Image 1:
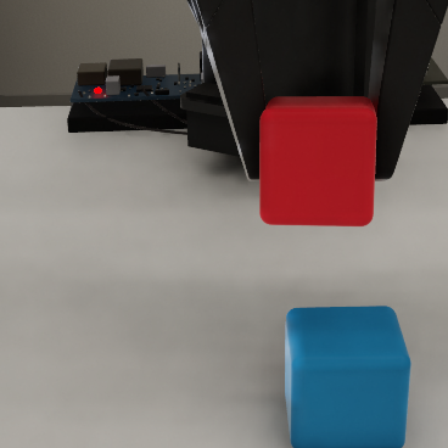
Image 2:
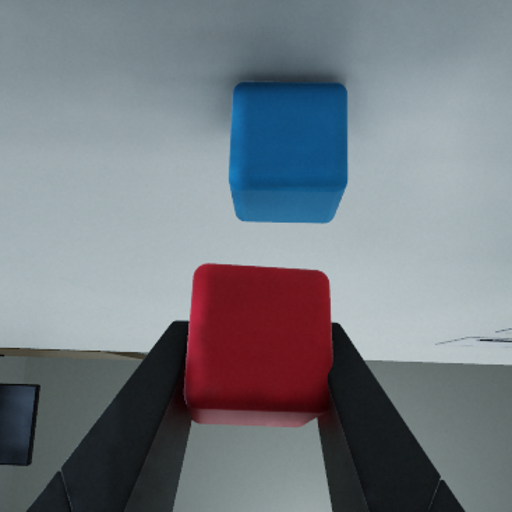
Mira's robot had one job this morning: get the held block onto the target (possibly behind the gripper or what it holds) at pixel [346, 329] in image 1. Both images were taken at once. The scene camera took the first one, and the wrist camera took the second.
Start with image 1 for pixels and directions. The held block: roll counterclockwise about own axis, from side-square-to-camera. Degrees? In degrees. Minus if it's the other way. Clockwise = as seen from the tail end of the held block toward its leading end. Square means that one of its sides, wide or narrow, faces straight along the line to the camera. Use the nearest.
-1

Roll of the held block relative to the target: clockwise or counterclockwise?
clockwise

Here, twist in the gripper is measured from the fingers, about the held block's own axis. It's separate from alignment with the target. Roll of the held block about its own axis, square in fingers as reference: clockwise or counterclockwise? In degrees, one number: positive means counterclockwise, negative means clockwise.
-6

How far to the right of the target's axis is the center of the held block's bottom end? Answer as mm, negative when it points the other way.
-7.5

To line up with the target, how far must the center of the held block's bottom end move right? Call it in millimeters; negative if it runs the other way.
7.5

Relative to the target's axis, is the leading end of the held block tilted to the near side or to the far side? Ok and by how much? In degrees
12° to the near side

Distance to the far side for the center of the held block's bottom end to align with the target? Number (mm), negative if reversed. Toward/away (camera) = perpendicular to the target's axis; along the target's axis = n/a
-12.9

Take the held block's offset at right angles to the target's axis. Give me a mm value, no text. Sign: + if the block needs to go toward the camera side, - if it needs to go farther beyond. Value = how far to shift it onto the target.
12.9
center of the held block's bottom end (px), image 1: (317, 215)
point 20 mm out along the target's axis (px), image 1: (349, 252)
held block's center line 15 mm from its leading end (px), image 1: (318, 150)
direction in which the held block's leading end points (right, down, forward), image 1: [0.02, 0.96, 0.28]
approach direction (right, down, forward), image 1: [0.04, 0.89, 0.46]
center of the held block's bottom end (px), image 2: (256, 289)
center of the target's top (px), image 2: (285, 208)
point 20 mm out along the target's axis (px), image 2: (284, 289)
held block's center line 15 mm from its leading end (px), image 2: (255, 360)
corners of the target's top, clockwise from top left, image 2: (229, 186), (346, 188), (331, 225), (237, 223)
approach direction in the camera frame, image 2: [0.03, -0.98, 0.18]
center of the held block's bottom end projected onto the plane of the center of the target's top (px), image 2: (260, 184)
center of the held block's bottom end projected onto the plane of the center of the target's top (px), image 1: (314, 301)
